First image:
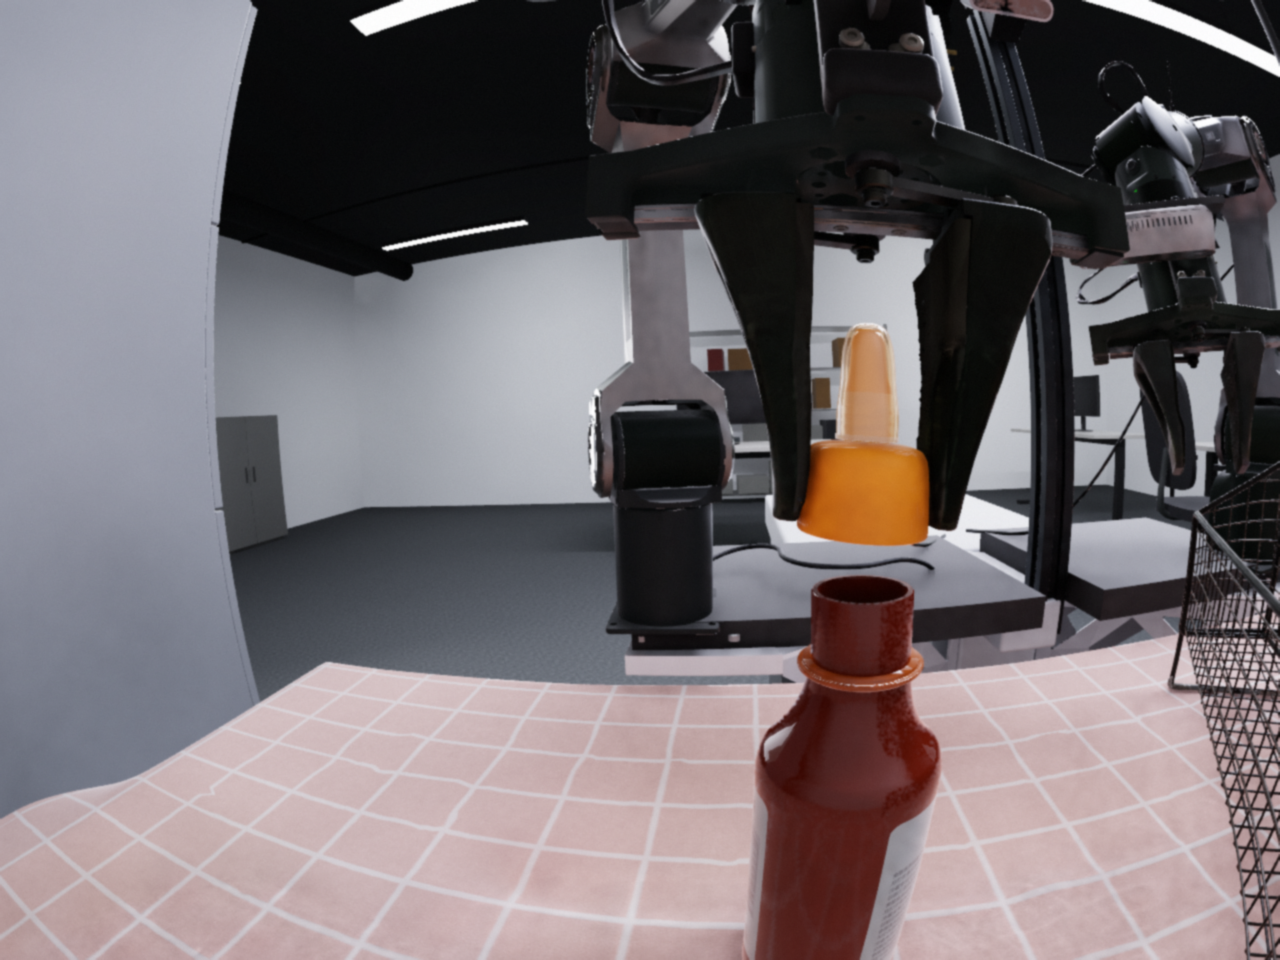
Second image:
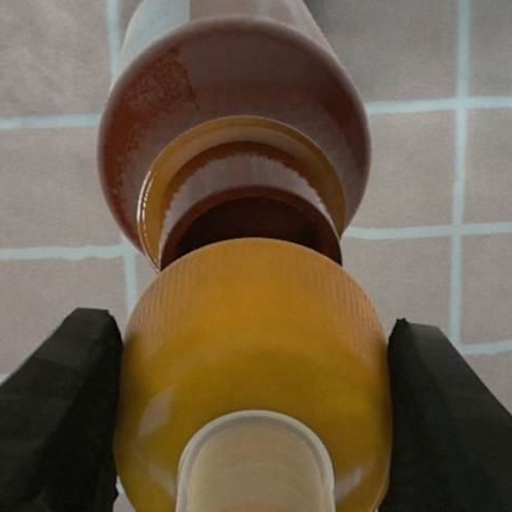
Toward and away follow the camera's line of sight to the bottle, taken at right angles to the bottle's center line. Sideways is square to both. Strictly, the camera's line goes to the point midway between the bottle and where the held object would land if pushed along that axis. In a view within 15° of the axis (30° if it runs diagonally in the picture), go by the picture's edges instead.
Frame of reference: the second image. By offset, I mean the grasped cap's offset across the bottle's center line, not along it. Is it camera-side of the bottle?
No.
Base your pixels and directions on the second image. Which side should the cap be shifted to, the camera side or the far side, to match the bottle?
The camera side, 5 mm.
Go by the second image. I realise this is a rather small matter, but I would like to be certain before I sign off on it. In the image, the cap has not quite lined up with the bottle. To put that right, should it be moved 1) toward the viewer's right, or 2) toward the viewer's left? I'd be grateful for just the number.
1
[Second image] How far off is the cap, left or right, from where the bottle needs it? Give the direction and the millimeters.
1 mm left
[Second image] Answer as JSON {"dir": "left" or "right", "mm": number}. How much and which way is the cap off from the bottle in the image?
{"dir": "left", "mm": 1}
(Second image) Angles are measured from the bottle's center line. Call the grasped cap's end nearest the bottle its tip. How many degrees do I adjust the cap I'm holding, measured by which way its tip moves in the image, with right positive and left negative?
-5°
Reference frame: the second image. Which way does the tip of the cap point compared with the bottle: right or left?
Right
